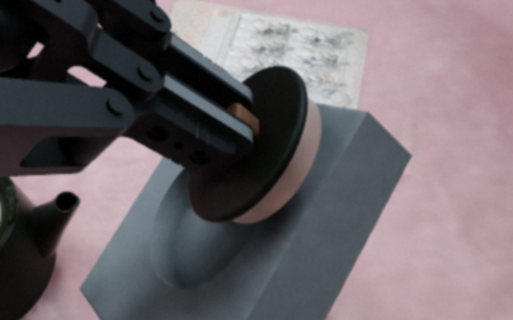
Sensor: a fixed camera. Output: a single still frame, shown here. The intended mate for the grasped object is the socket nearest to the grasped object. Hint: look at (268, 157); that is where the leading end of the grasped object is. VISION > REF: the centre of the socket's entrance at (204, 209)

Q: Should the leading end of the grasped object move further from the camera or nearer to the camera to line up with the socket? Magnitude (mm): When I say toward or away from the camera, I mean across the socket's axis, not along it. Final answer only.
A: 24 mm further
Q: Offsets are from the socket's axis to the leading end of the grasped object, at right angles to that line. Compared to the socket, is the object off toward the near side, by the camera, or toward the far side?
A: Toward the near side, 24 mm.
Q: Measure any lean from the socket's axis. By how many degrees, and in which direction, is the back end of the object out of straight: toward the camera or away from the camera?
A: 5.7°, away from the camera
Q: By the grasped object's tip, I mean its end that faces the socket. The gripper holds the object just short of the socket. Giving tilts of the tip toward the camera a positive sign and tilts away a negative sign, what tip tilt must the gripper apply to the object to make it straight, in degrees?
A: -5.7°
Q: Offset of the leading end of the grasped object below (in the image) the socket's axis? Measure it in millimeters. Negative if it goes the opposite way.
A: -30
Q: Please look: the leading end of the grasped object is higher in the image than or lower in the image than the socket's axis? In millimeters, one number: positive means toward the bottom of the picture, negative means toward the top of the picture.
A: -30
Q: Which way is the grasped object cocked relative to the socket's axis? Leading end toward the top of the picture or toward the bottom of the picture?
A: Up
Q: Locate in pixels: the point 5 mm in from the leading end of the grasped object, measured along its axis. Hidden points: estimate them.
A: (257, 151)
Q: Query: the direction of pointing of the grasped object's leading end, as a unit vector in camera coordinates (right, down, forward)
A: [0.80, 0.46, 0.39]
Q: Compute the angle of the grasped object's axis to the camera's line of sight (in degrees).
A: 58.0
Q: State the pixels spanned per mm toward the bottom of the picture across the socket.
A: 2.5
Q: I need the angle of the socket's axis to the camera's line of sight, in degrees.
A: 55.2
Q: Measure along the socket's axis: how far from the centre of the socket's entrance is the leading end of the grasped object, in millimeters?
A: 7 mm
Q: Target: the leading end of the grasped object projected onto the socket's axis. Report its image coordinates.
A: (191, 201)
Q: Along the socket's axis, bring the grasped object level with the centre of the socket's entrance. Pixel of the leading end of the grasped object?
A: (280, 167)
